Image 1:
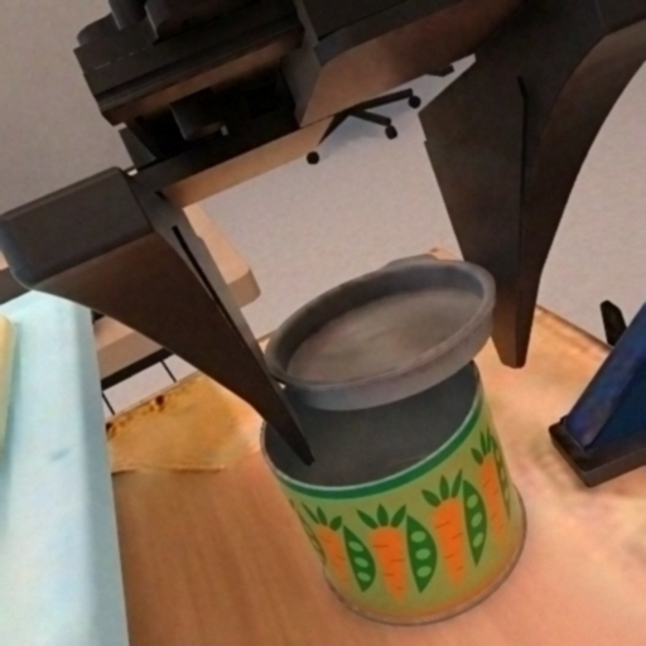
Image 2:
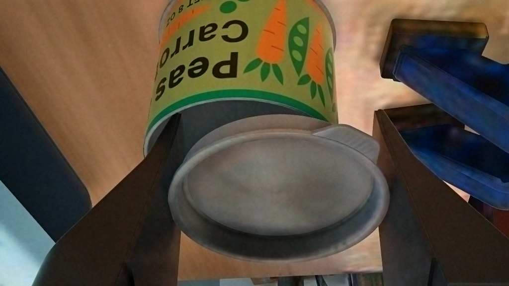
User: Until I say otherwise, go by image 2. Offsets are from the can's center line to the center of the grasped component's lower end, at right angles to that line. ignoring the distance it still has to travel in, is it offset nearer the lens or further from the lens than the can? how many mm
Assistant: nearer the lens, 5.4 mm

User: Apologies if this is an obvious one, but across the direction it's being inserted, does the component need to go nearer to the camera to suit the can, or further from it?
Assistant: further

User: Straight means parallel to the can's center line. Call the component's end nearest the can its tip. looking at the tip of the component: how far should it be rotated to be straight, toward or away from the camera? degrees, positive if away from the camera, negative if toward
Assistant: -6°

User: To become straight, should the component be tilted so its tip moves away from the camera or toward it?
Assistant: It should be tilted so its tip moves toward the camera.

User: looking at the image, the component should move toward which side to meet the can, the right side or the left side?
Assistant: the left side

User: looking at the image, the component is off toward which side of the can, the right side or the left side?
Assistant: the right side
